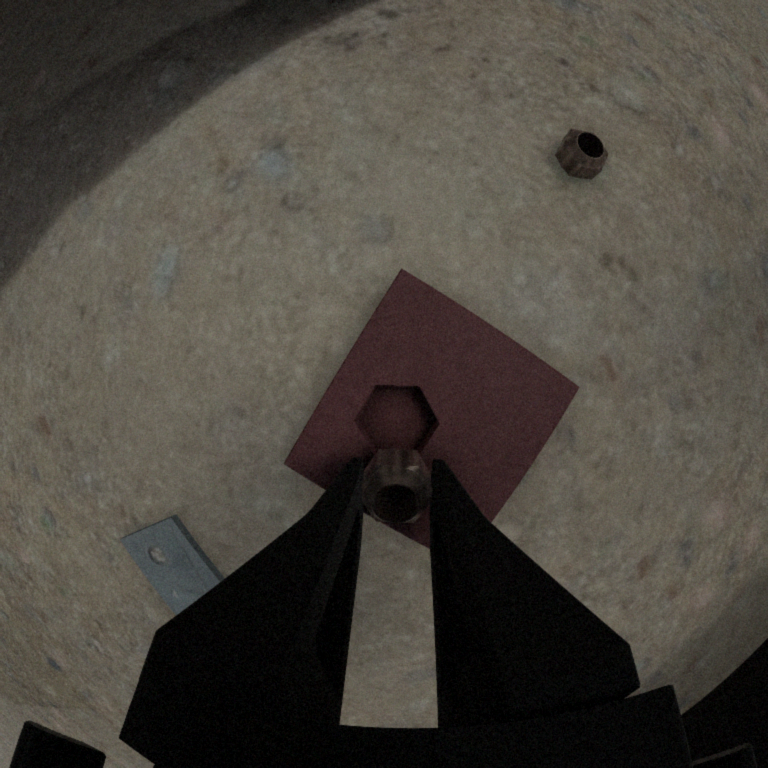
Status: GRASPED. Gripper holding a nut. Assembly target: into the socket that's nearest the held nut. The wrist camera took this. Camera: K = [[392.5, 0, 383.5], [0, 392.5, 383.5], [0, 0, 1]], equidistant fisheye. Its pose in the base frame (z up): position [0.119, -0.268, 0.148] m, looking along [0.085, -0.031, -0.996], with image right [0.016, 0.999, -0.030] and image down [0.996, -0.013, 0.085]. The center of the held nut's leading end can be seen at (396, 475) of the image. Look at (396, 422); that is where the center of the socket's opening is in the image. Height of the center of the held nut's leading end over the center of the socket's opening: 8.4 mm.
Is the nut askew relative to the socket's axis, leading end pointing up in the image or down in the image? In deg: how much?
Up, 12°

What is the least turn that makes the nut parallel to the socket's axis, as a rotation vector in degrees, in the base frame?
[-1, -12, 0]

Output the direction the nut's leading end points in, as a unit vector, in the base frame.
[-0.21, 0.02, -0.98]

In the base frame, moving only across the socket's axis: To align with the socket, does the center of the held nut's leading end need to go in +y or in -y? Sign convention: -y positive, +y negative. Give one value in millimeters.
-0.2

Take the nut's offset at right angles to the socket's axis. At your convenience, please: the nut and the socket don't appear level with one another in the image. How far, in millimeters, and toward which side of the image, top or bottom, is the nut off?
Toward the bottom, 14.9 mm
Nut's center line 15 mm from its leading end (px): (396, 503)
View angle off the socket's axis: 10°
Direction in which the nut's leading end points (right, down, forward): [0.04, -0.29, 0.96]
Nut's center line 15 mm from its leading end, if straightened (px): (396, 492)
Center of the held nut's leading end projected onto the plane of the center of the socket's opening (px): (396, 467)
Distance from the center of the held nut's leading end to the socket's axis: 14.9 mm
